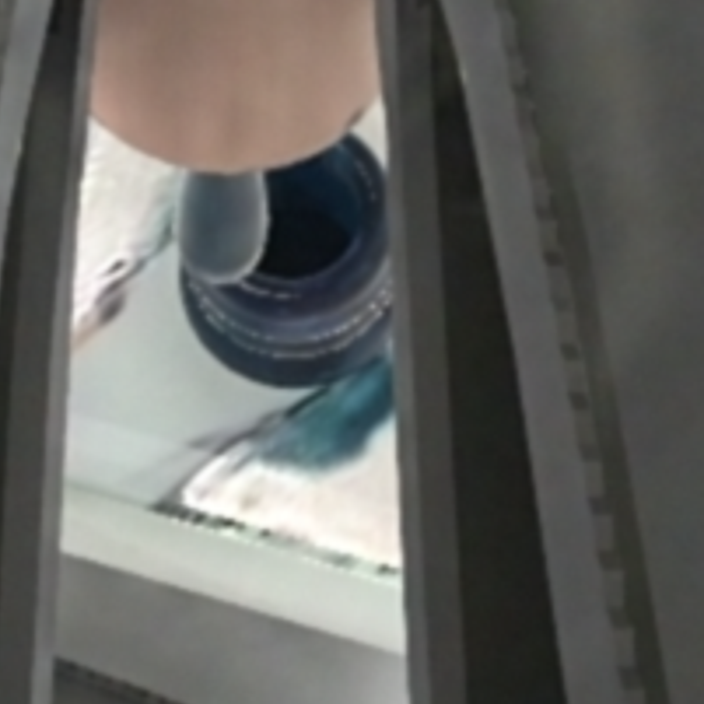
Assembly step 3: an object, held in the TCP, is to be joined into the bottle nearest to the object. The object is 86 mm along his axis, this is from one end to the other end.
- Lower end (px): [219, 252]
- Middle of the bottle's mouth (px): [290, 207]
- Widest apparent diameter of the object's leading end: 85 px
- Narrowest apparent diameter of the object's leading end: 78 px
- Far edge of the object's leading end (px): [214, 213]
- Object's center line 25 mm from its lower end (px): [228, 14]
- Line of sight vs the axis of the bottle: 17 degrees

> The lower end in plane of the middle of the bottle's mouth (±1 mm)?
No
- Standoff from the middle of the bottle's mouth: 4.7 mm
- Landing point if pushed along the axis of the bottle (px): [223, 277]

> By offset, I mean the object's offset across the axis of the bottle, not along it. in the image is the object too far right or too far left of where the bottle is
too far left

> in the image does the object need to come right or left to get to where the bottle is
right

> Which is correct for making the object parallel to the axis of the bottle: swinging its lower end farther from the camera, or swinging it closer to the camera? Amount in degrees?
Farther, 7 degrees

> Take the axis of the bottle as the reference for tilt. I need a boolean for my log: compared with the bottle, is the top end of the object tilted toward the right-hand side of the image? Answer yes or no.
yes

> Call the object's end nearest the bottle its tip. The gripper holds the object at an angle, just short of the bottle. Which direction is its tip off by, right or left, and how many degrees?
Left, 4 degrees

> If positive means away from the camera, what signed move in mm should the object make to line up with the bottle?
+3.4 mm

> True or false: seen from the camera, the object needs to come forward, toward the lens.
False
